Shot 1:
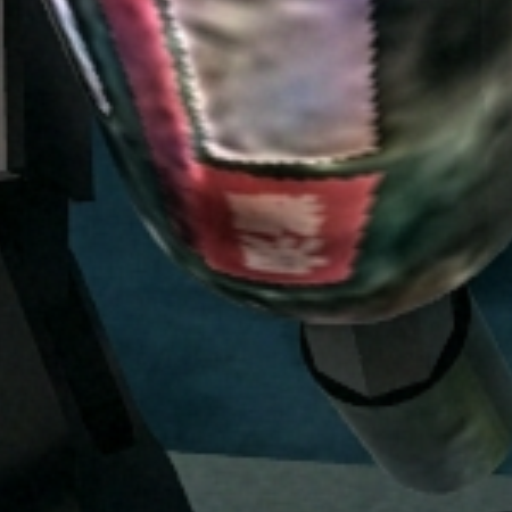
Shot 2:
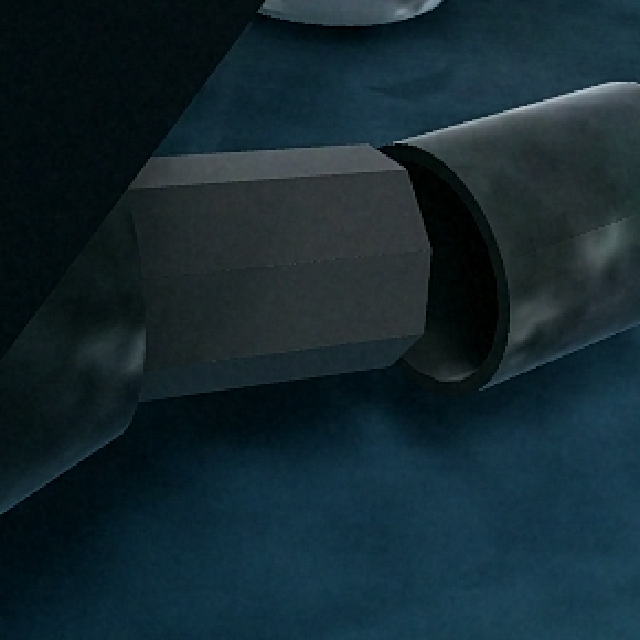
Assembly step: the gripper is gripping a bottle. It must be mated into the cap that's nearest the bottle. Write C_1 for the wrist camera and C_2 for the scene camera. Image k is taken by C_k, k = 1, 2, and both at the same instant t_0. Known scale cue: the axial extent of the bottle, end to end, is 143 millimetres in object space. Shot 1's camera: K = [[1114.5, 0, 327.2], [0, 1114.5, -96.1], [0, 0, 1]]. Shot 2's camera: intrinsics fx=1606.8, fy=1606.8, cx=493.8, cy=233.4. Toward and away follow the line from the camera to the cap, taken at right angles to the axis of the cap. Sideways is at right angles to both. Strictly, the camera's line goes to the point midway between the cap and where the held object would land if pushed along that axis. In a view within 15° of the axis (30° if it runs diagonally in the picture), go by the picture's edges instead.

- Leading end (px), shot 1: (377, 320)
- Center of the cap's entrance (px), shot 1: (383, 317)
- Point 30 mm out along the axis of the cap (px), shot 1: (316, 210)
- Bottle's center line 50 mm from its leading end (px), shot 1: (341, 125)
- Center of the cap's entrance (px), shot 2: (421, 272)
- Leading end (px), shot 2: (380, 255)
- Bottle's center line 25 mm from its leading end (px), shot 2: (138, 279)
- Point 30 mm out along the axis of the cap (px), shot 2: (169, 359)
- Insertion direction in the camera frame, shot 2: [0.75, -0.25, 0.61]
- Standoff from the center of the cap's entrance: 5.5 mm
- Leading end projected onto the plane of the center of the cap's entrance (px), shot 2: (422, 241)
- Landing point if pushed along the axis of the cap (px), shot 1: (388, 338)
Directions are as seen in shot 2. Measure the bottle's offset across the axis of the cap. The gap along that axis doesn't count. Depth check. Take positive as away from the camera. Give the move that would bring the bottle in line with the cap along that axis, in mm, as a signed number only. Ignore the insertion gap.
+1.9
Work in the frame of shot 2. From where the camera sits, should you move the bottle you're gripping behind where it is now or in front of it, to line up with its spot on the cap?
Behind
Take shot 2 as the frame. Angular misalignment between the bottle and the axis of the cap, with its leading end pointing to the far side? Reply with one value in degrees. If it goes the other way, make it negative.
-7
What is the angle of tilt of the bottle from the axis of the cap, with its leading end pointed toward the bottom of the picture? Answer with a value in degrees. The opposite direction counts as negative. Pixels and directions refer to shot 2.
11
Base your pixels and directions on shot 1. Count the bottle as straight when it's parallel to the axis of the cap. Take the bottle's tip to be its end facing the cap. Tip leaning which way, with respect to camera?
Away from the camera.
